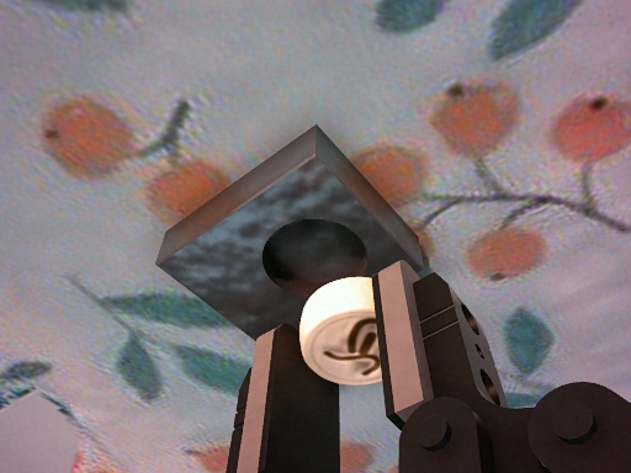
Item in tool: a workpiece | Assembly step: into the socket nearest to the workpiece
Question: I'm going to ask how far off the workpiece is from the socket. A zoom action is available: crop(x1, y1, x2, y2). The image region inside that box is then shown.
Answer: crop(190, 110, 490, 410)
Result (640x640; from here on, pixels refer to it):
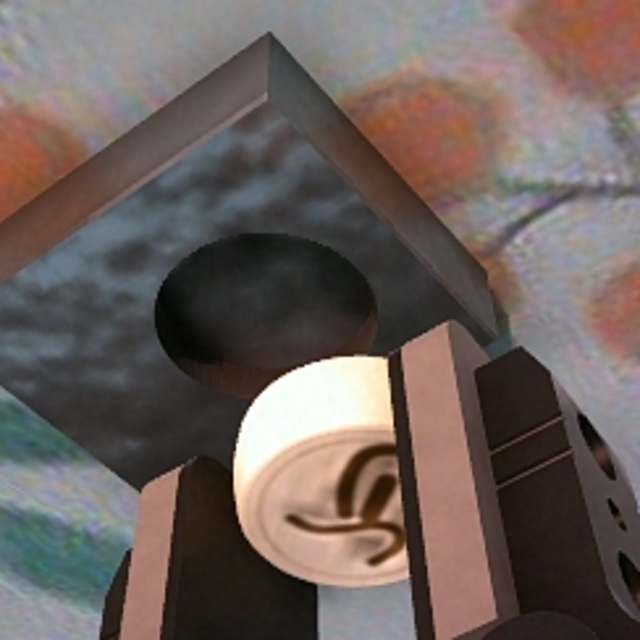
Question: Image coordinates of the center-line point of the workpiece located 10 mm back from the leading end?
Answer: [359, 511]
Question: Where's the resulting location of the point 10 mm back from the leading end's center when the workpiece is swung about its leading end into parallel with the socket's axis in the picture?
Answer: [357, 514]
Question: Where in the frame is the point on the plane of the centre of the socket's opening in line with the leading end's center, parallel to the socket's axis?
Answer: [346, 288]
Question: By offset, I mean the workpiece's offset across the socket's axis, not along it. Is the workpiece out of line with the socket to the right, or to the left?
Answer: right
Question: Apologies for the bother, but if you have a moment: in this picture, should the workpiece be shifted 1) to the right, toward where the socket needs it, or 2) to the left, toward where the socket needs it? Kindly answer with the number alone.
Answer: 2
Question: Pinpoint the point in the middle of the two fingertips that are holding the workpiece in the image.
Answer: [352, 505]
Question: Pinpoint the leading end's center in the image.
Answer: [354, 440]
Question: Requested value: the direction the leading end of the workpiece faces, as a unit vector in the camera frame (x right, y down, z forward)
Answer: [0.00, -0.60, 0.80]
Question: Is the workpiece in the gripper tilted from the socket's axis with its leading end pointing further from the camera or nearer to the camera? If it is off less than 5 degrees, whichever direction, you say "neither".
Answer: neither
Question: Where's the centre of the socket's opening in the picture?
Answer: [266, 321]
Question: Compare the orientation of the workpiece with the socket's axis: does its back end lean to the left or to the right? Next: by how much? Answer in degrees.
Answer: right, 1 degree
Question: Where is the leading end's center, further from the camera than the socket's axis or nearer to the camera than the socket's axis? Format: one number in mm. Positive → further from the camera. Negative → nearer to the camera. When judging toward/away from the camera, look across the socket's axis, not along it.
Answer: -5.1
